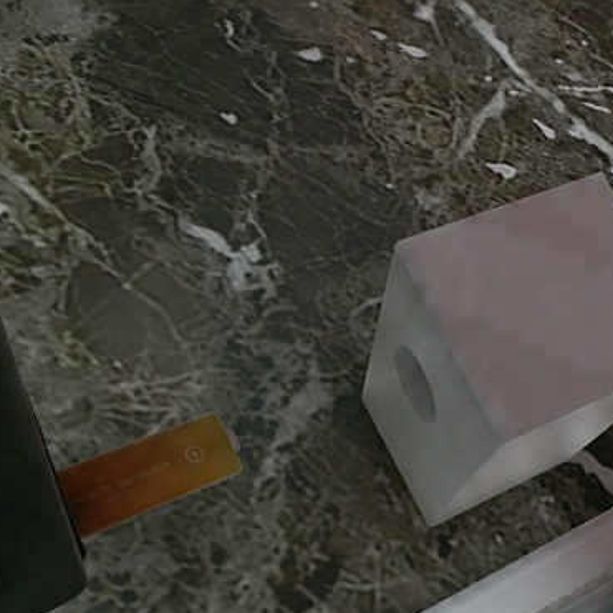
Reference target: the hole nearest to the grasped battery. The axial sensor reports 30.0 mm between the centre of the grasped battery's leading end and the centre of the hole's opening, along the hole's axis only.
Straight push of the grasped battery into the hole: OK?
No. Shift the grasped battery 2.9 mm toward the bottom of the picture. Then push it straight in.
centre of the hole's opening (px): (414, 384)
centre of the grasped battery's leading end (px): (236, 438)
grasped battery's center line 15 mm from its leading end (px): (137, 478)
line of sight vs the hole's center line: 72.7°
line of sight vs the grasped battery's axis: 87.1°
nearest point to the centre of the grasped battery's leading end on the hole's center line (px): (244, 455)
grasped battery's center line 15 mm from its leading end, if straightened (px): (137, 478)
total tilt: 0.6°
